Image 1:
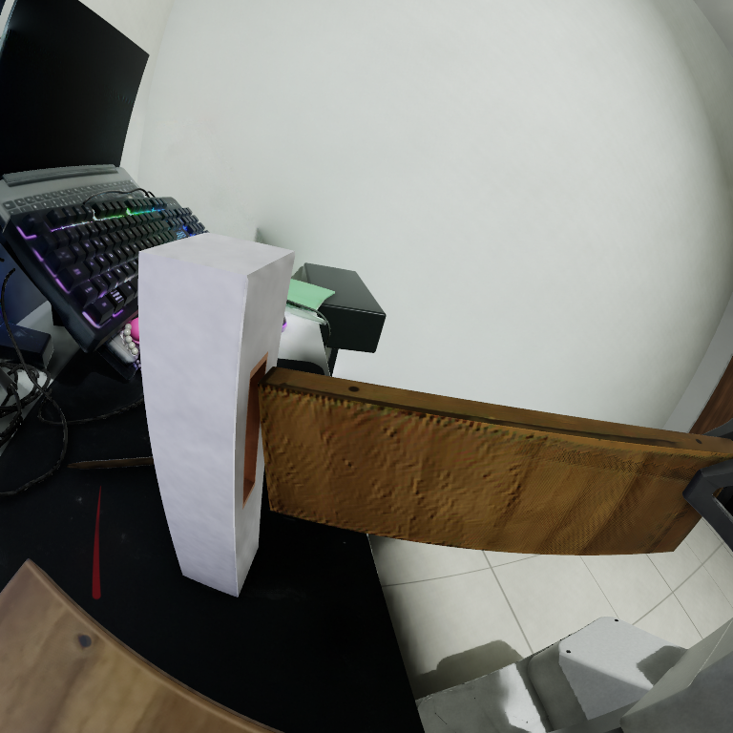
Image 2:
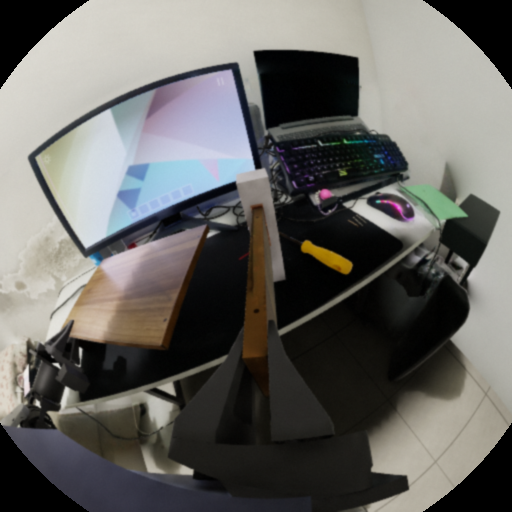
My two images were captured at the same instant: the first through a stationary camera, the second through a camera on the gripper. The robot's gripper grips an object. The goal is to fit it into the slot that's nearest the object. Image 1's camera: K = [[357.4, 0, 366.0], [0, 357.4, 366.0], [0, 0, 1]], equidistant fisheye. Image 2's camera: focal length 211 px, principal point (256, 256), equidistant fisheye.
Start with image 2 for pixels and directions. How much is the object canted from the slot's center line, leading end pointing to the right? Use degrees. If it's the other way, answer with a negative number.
4

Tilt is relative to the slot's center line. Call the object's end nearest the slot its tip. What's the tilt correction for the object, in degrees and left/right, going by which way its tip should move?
4° left

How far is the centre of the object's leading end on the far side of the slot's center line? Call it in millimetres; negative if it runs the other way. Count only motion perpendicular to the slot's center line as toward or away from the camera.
0.1

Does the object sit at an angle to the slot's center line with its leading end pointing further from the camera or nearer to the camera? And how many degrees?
further, 9°

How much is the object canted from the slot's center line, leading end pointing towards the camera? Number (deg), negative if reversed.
-9
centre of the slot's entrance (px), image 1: (252, 440)
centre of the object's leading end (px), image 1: (269, 446)
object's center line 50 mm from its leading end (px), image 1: (395, 472)
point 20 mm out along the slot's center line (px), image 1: (299, 455)
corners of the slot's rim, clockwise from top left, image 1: (266, 359), (254, 482), (243, 505), (250, 378)
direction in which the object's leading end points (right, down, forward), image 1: [-0.98, -0.16, 0.12]
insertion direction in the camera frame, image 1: [-0.96, -0.28, -0.01]
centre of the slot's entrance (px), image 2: (261, 227)
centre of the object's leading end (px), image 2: (262, 230)
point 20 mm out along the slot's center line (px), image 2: (262, 235)
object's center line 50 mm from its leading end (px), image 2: (262, 248)
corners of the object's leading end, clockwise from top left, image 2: (252, 209), (262, 207), (270, 249), (261, 251)
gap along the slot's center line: 7.5 mm
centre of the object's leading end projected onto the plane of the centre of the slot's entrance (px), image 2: (261, 227)
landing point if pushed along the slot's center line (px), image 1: (252, 440)

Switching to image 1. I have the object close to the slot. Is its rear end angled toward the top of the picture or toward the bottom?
Top
